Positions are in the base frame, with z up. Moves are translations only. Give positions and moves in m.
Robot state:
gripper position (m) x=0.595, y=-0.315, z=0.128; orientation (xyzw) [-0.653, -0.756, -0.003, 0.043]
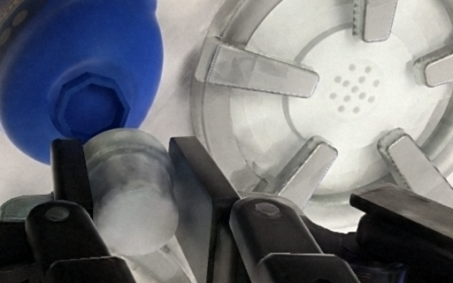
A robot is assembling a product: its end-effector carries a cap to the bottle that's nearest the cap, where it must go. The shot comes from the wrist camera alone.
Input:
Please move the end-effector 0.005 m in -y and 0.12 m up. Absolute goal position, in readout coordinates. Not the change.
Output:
x=0.595, y=-0.320, z=0.248
